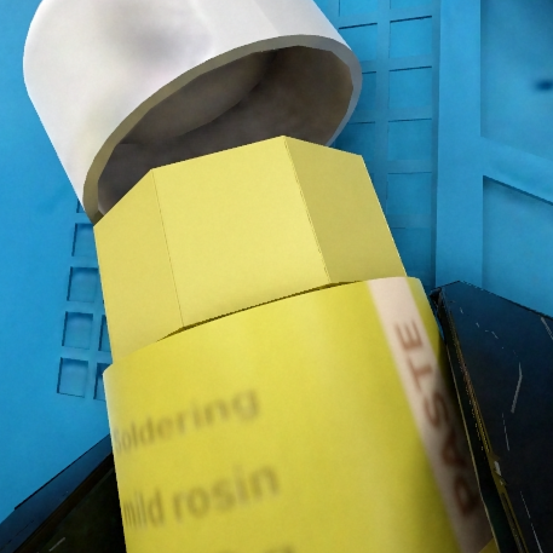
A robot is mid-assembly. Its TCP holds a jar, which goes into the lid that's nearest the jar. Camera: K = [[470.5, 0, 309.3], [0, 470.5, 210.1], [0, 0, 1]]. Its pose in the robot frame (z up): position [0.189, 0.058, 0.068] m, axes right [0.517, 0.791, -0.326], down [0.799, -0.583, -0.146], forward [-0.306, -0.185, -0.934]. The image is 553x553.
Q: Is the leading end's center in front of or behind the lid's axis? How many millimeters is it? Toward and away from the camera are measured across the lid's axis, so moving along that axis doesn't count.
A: Behind, 2 mm
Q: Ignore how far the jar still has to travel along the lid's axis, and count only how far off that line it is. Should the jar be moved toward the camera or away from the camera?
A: toward the camera
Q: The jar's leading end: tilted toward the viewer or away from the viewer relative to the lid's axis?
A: Away
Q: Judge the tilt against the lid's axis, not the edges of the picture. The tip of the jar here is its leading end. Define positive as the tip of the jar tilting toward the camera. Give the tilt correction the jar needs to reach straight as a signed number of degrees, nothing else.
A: 2
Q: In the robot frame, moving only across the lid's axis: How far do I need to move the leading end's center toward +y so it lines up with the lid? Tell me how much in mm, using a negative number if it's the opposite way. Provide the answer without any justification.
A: +3
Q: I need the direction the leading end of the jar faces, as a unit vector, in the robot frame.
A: [-0.97, 0.23, -0.09]
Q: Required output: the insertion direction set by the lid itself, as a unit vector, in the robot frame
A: [-1.00, 0.00, 0.02]
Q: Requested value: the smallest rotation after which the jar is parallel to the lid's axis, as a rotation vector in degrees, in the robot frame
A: [0, 7, 13]
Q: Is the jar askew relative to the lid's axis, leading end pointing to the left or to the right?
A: Right
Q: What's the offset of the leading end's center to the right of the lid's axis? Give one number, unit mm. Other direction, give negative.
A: -3
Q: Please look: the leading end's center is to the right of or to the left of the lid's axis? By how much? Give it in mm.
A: Left, 3 mm
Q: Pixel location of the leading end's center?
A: [239, 210]
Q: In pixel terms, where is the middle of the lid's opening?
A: [237, 154]
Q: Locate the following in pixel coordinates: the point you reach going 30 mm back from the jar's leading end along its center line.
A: [314, 497]
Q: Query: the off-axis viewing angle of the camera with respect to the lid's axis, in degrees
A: 63°
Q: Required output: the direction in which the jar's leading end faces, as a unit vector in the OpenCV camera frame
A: [-0.29, -0.90, 0.34]
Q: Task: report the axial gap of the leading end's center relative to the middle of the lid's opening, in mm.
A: 5 mm
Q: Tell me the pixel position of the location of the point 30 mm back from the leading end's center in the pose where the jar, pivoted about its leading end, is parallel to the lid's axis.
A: [388, 458]
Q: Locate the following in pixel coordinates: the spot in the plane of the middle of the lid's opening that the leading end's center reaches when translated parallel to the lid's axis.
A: [217, 173]
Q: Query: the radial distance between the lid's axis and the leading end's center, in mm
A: 4 mm
